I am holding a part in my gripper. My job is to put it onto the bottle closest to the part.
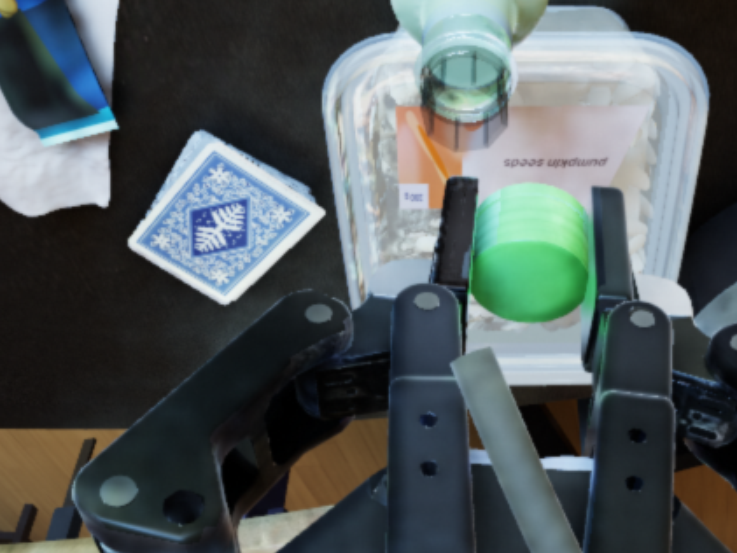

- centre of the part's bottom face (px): (531, 226)
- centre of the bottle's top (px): (464, 118)
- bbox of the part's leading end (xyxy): [474, 181, 590, 267]
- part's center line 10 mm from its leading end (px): (529, 258)
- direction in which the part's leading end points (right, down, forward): [0.06, -0.58, 0.81]
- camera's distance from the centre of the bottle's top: 20.6 cm
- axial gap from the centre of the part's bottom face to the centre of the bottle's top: 21.9 mm
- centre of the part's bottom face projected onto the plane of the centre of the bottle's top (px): (528, 164)
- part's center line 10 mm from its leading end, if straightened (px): (533, 258)
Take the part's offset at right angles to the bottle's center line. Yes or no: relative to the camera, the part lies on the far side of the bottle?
Yes
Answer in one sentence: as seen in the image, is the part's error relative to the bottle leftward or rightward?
Its error is rightward.
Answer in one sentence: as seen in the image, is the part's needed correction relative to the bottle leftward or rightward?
Its needed correction is leftward.
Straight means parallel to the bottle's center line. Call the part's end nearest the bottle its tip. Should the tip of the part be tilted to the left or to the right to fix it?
The tip should be tilted to the left.
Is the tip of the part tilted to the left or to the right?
The tip is tilted to the right.
